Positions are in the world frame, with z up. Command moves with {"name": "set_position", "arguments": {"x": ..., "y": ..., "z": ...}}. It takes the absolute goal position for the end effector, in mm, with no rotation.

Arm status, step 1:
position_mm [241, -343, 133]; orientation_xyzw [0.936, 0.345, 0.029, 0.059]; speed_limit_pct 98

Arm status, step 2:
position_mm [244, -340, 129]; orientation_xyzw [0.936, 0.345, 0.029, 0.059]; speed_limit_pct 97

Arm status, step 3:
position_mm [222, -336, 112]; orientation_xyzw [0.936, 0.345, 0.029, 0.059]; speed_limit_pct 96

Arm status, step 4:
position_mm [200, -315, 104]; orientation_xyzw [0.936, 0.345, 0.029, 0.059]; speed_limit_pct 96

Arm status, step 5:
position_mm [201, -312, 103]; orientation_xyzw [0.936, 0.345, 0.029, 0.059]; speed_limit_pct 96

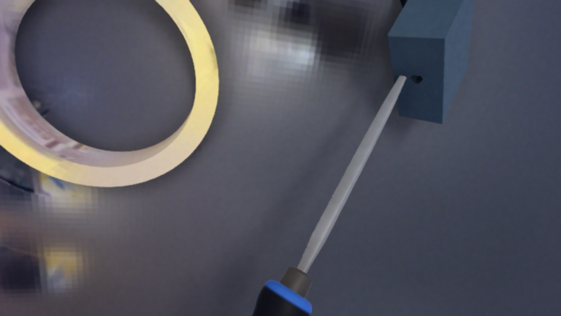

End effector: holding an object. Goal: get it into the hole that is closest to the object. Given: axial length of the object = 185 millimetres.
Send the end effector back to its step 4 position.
{"name": "set_position", "arguments": {"x": 200, "y": -315, "z": 104}}
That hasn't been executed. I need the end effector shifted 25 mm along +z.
{"name": "set_position", "arguments": {"x": 201, "y": -312, "z": 128}}
